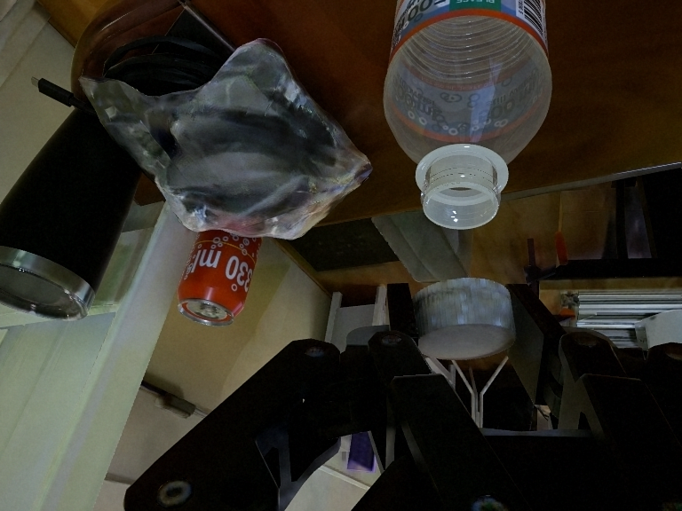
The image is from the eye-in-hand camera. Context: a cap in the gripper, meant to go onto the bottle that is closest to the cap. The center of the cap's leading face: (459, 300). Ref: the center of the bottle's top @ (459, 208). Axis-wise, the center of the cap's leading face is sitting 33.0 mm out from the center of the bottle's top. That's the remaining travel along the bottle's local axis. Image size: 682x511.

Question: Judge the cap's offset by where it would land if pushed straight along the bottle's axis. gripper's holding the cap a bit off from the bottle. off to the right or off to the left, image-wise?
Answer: to the right

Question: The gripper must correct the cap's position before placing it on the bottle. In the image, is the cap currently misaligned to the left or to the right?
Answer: To the right

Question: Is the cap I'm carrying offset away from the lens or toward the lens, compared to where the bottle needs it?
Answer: It's offset away from the lens.

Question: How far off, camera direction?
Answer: 3.9 mm too far from the camera.

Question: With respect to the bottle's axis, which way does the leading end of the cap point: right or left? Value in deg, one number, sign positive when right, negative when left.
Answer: -9
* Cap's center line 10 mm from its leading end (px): (463, 329)
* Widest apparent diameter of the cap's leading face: 99 px
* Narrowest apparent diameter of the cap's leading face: 42 px
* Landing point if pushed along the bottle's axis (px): (462, 215)
